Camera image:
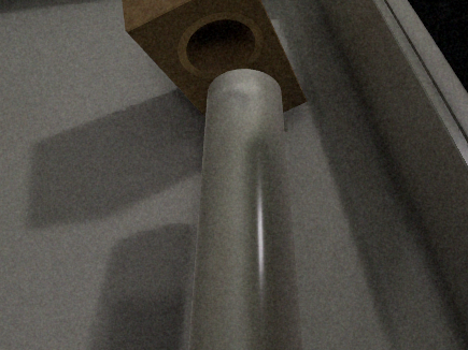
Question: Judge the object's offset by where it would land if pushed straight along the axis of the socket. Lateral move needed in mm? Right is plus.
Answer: -2.7 mm
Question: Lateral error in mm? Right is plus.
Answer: 2.7 mm
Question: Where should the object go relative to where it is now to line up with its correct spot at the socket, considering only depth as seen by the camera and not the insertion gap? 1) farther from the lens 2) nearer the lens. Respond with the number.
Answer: 2
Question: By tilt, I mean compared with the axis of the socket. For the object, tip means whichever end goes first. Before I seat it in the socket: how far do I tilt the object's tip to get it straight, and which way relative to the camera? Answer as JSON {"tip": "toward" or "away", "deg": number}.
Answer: {"tip": "toward", "deg": 4.1}
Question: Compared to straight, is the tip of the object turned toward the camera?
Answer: No
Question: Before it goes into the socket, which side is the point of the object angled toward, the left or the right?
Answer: It's angled toward the right.
